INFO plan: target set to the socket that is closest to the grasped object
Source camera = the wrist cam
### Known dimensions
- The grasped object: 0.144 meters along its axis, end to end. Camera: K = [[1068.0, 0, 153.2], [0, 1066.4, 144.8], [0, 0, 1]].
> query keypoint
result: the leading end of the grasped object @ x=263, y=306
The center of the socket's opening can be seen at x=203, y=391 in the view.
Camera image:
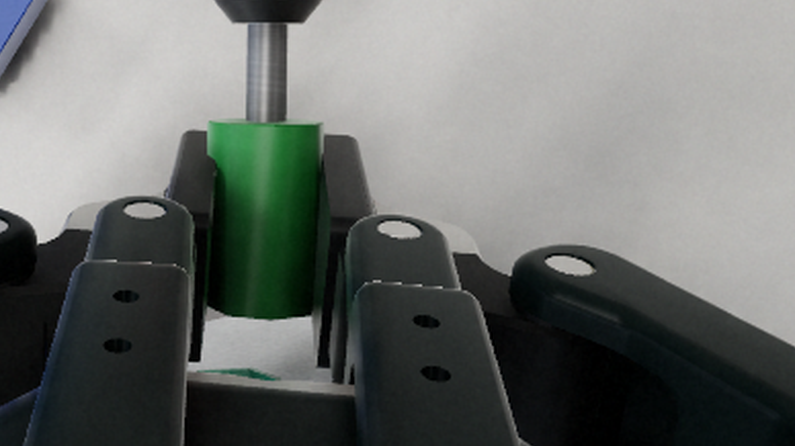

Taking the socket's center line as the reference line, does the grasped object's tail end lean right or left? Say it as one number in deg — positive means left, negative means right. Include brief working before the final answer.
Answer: Leading end at x=263, y=306
30 mm back along its center line: x=266, y=107
If it were straight, that would be at x=232, y=109
The difference has a component of 33.1 px right
At about 6.77 px/mm, that's 33.1 / 6.77 = 4.9 mm
Its tail end leans asin(4.9 / 30) = 9° that way, so its leading end points left
So: -9
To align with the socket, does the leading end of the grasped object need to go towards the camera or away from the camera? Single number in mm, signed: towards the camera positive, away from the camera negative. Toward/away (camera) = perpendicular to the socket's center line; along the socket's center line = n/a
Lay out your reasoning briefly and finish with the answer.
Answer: Leading end at x=263, y=306, socket at x=203, y=391
Gap along the axis ≈ 10.5 mm
Pushed straight in, it lands at x=273, y=374
Its miss has a component of 6.0 px away from the camera
Scale that way ≈ 1.93 px/mm
Offset = 6.0 / 1.93 = 3.1 mm
So: 3.1
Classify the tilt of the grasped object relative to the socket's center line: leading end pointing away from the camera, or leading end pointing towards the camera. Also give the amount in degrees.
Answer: 1° away
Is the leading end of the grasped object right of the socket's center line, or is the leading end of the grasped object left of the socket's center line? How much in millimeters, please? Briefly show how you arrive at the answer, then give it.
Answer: Leading end at x=263, y=306, socket at x=203, y=391
Gap along the axis ≈ 10.5 mm
Pushed straight in, it lands at x=273, y=374
Its miss has a component of 71.8 px right
Scale that way ≈ 6.7 px/mm
Offset = 71.8 / 6.7 = 10.7 mm
So: 10.7 mm right
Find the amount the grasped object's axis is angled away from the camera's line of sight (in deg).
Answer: 77
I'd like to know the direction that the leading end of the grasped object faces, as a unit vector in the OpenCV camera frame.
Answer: [-0.01, 1.00, 0.08]
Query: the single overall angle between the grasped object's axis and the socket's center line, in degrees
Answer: 9
